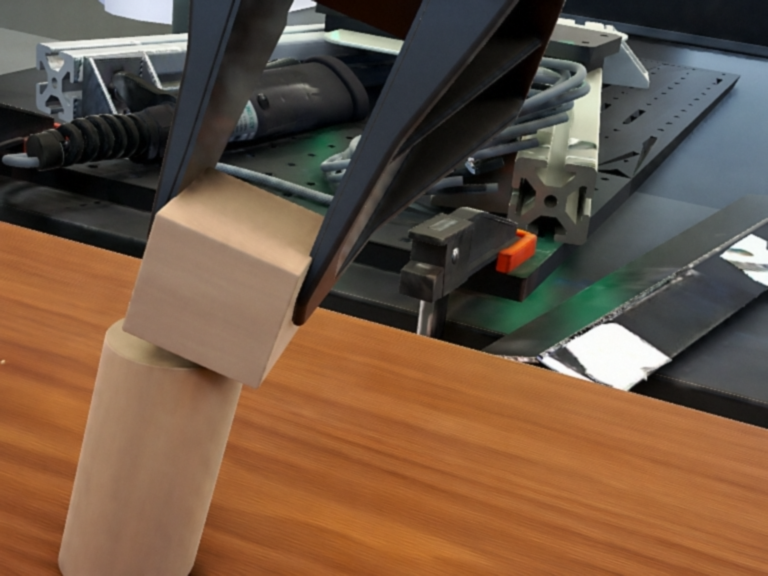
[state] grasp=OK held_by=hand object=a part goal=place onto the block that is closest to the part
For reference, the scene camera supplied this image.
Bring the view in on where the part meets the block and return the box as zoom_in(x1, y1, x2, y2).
zoom_in(30, 50, 420, 440)
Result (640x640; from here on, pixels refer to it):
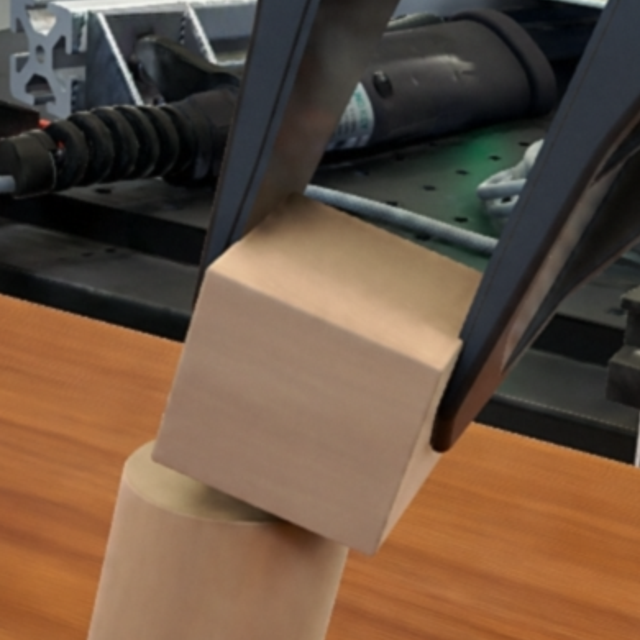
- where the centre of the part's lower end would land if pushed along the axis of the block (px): [298, 497]

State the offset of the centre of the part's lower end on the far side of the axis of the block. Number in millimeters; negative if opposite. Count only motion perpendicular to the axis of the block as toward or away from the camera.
-7.6

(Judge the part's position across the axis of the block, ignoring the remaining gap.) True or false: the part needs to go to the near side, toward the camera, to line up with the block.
False
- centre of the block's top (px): [245, 470]
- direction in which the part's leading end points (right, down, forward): [-0.33, 0.82, 0.46]
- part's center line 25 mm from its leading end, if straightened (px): [312, 275]
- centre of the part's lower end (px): [300, 460]
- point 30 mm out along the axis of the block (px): [257, 253]
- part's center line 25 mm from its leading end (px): [356, 295]

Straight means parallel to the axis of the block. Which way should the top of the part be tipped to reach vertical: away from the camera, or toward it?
away

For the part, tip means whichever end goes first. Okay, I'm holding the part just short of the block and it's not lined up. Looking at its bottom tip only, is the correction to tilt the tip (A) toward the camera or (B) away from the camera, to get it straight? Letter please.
A

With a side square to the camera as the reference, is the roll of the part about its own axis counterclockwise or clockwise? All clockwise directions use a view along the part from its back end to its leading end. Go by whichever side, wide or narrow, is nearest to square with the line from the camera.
clockwise
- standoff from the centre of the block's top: 5.1 mm
